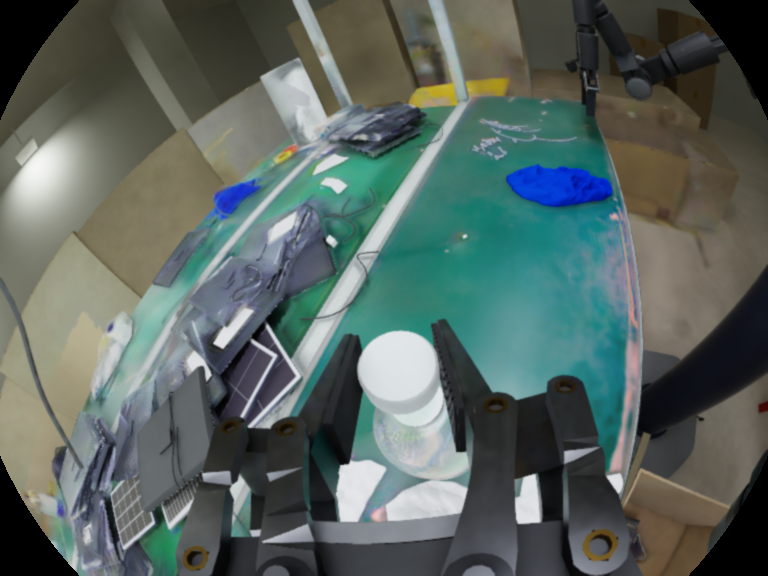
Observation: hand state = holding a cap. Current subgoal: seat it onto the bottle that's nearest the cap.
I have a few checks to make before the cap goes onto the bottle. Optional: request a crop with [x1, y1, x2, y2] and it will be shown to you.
[340, 330, 460, 450]
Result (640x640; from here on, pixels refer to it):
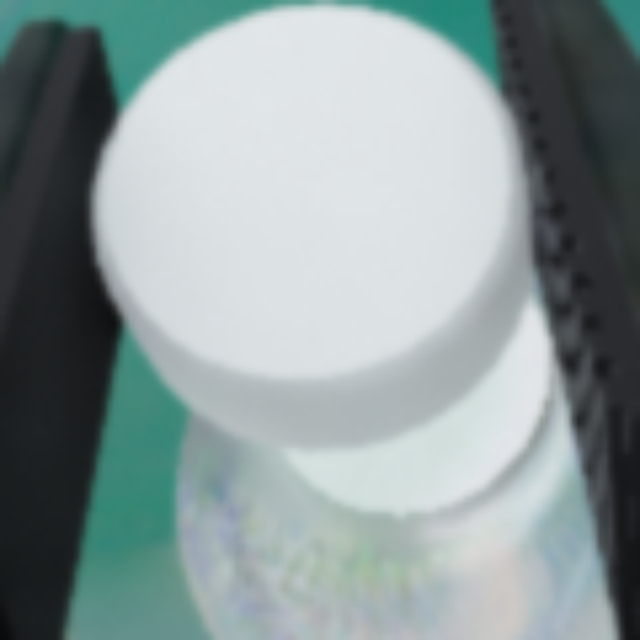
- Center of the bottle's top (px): (404, 373)
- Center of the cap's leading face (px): (329, 260)
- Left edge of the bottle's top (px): (263, 388)
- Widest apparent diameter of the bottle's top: 291 px
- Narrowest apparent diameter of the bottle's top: 268 px
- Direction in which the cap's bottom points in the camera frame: [0.17, 0.62, 0.76]
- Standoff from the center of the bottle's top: 28.0 mm
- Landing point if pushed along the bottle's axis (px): (398, 346)
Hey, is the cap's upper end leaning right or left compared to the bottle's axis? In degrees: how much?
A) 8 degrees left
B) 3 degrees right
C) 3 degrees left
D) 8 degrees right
D
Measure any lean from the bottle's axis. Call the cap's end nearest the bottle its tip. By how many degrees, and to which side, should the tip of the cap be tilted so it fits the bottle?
8° to the right
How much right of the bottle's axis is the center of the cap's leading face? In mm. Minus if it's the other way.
-0.5
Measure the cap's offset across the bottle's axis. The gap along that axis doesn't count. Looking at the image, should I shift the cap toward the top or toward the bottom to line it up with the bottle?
Shift it toward the bottom of the image.
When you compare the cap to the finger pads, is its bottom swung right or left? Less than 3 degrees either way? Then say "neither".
neither
